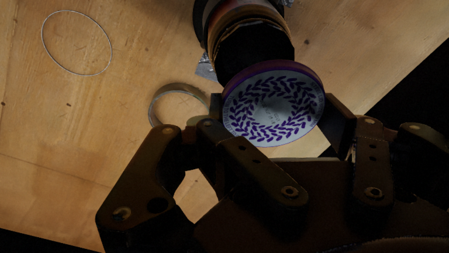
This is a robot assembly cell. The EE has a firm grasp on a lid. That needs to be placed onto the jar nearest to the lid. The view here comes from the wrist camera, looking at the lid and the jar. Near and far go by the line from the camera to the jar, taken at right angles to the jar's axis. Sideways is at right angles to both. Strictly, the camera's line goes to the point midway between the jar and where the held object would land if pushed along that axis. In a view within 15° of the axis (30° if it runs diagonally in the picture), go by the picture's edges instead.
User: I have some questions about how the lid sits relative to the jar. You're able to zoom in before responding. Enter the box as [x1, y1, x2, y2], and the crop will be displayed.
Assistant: [170, 0, 380, 210]
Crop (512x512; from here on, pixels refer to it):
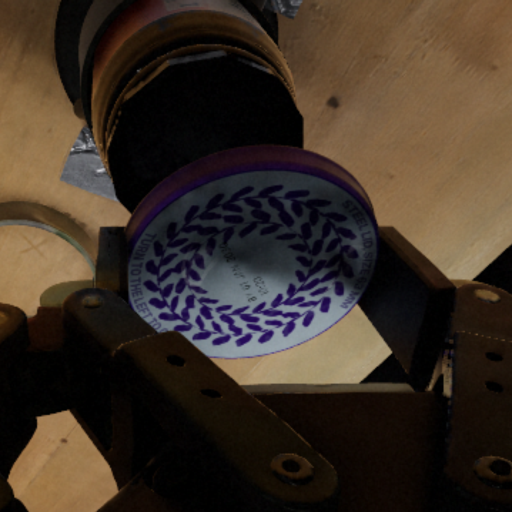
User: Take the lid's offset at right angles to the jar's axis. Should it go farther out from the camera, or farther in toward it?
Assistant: Farther in toward the camera, 12 mm.
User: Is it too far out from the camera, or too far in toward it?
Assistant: Too far out from the camera, 12 mm.
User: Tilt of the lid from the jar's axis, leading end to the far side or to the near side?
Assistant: Near side
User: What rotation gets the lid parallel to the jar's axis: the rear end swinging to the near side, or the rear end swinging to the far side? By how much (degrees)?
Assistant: 8.4° to the near side
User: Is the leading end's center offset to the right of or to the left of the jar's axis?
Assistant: Right
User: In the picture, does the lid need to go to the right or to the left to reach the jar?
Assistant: It needs to go to the left.
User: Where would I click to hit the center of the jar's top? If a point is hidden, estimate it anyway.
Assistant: (206,159)
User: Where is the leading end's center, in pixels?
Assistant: (245,256)
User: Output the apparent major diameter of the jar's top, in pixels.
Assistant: 202
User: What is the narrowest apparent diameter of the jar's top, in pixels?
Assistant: 182
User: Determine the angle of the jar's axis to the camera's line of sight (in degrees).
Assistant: 24.1
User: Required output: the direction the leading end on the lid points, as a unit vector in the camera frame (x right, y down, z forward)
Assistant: [-0.04, -0.70, 0.71]
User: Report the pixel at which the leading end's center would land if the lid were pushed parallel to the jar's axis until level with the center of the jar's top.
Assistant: (222,190)
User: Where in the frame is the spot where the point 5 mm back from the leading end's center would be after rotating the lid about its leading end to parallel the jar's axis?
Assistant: (248,266)
